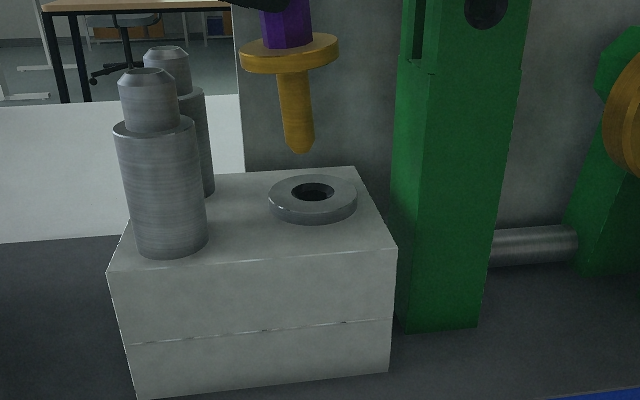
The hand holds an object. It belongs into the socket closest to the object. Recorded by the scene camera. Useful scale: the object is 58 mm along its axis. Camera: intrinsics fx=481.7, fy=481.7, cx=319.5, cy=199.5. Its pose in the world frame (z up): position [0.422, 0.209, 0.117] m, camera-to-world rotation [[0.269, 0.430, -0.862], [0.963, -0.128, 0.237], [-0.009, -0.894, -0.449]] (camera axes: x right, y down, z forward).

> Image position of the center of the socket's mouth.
x=312, y=191
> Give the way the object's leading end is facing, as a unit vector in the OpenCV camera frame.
[0.10, 0.86, 0.50]
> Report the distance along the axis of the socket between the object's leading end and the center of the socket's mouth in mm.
15 mm
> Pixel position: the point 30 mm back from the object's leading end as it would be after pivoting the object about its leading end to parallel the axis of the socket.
x=298, y=32
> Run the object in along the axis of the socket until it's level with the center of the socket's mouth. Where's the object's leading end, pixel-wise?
x=303, y=198
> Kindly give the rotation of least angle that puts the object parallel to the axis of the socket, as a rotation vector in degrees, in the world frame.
[-6, -2, 0]
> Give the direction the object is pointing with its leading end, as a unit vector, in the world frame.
[-0.03, 0.10, -0.99]
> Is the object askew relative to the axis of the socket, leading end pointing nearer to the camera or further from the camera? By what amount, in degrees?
Further, 3°
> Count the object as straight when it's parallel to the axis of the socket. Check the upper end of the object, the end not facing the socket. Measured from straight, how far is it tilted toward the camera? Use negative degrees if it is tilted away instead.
3°
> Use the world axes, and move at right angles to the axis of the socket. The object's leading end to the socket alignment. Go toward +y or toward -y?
+y
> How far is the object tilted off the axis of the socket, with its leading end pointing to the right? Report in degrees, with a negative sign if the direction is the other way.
+5
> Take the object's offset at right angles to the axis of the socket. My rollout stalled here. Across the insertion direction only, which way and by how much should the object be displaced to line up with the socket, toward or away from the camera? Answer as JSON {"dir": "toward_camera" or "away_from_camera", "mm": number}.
{"dir": "away_from_camera", "mm": 5}
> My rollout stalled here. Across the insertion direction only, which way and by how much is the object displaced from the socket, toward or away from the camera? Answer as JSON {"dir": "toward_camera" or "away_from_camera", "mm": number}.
{"dir": "toward_camera", "mm": 5}
